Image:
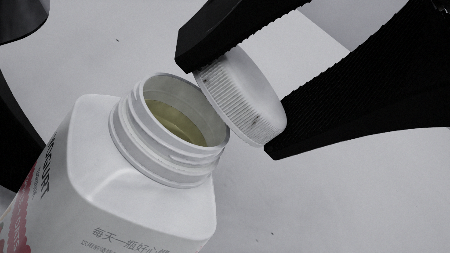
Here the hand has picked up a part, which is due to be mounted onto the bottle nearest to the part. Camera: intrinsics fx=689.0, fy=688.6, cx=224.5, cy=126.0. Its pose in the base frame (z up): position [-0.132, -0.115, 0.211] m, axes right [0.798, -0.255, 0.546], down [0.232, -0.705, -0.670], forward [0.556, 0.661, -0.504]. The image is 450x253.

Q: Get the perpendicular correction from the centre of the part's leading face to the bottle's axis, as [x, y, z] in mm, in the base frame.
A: [-10.9, -0.5, 0.0]
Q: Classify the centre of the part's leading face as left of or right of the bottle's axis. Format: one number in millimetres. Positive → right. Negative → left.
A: 8
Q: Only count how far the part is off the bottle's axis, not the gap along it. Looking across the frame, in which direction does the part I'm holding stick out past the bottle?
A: To the right.
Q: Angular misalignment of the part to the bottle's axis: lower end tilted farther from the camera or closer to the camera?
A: Closer
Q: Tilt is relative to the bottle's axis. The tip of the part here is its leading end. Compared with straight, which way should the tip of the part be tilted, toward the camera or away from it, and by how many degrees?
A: Away from the camera, 13°
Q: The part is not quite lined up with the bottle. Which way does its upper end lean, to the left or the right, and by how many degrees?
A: To the right, 15°
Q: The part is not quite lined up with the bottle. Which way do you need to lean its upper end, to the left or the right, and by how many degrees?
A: To the left, 15°
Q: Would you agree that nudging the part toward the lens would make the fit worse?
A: No
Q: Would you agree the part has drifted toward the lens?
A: No
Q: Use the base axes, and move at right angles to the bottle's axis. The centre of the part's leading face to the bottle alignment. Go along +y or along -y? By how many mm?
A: 0 mm
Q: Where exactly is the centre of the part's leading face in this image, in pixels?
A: (226, 99)
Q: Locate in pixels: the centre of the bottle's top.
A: (186, 109)
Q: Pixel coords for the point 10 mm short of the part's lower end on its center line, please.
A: (249, 81)
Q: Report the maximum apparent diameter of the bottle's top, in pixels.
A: 107
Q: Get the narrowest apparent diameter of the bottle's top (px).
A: 55
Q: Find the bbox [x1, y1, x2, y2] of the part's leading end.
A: [188, 51, 262, 148]
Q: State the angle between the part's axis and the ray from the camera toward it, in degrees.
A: 75
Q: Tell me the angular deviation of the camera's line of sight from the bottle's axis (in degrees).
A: 59
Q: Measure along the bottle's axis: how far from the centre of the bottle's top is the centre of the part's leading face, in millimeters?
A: 9 mm
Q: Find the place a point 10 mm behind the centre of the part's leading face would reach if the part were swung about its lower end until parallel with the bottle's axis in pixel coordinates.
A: (243, 78)
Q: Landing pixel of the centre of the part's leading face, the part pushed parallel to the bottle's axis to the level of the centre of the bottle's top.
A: (212, 116)
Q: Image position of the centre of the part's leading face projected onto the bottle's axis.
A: (200, 91)
